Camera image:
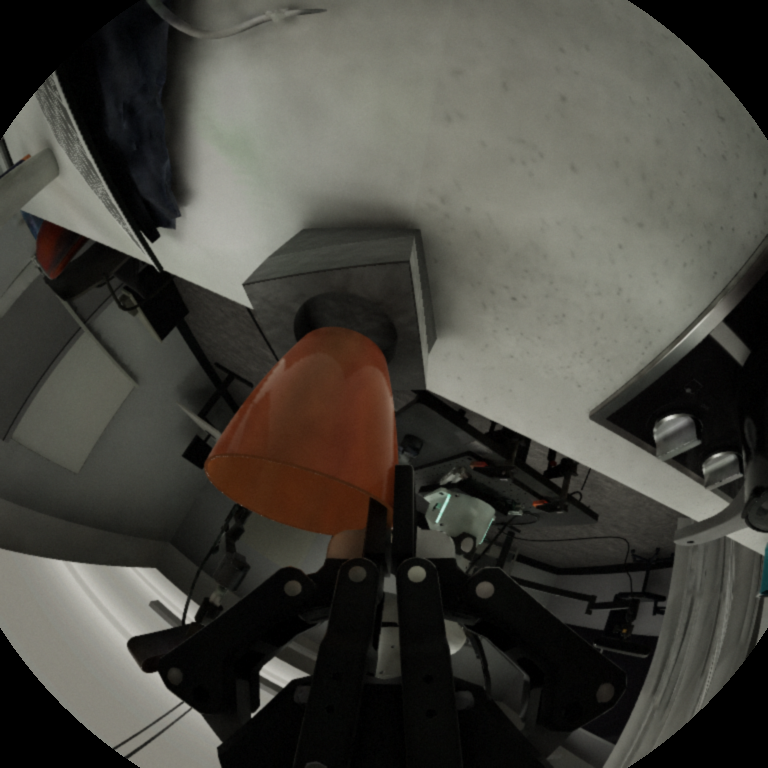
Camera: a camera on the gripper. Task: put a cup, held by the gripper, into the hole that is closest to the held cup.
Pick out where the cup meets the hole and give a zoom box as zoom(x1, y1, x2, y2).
zoom(180, 260, 490, 570)
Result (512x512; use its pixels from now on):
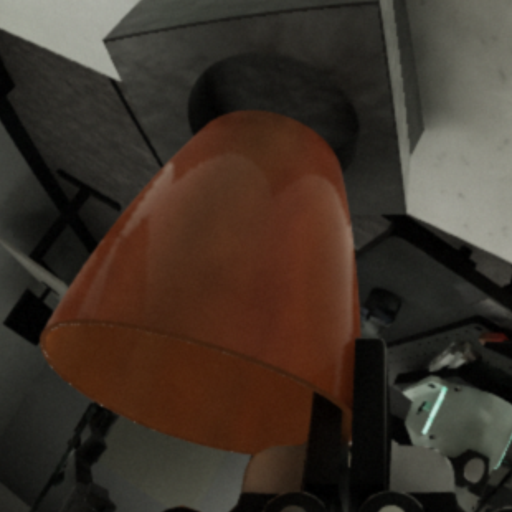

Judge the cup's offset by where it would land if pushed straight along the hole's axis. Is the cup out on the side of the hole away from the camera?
Yes

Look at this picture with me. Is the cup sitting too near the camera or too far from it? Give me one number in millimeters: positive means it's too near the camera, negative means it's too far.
-4.7 mm

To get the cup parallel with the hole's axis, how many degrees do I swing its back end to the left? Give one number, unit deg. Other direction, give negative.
0.4

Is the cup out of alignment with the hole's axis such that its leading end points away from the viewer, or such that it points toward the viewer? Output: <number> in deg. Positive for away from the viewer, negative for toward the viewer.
0.0

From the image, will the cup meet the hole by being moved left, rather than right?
Yes

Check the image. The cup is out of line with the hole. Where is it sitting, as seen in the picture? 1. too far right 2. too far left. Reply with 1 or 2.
1

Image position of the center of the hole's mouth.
[271, 128]

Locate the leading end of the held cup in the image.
[266, 169]

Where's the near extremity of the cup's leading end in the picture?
[287, 113]

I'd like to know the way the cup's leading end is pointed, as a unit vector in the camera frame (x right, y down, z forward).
[0.14, -0.73, 0.67]

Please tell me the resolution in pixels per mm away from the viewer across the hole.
2.2

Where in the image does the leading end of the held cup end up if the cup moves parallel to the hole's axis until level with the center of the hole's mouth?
[276, 141]

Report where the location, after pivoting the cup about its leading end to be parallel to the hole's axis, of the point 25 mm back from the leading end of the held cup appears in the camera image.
[246, 229]

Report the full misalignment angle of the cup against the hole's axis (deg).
0.4
